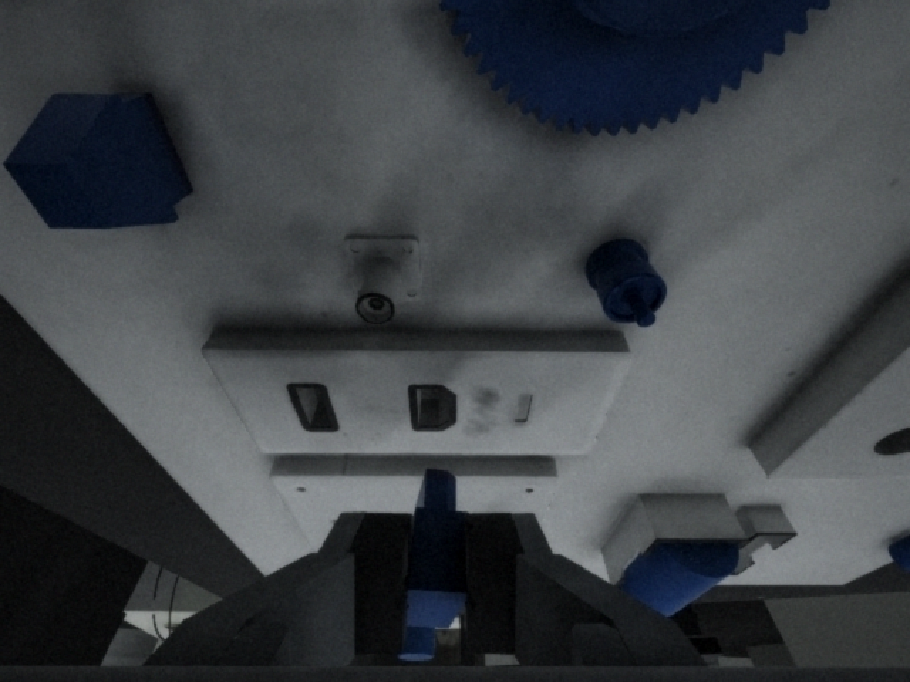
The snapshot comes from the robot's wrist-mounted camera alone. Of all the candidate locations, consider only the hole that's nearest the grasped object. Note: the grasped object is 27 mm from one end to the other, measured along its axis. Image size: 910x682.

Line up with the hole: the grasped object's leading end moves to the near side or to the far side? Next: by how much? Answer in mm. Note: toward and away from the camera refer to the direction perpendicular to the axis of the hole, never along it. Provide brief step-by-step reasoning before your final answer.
Leading end at (435, 489), hole at (433, 409)
Gap along the axis ≈ 26.1 mm
Pushed straight in, it lands at (438, 408)
Its miss has a component of 0.9 px to the near side
Scale that way ≈ 2.02 px/mm
Offset = 0.9 / 2.02 = 0.4 mm
Final answer: 0.4 mm to the far side
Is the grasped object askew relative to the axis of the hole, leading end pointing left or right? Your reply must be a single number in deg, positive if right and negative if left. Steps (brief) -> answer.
Leading end at (435, 489)
20 mm back along its center line: (432, 573)
If it were straight, that would be at (432, 575)
The difference has a component of 0.3 px left
At about 4.57 px/mm, that's 0.3 / 4.57 = 0.1 mm
Its rear end leans asin(0.1 / 20) = 0° that way
Final answer: 0
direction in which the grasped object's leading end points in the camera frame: [0.00, -0.63, 0.78]
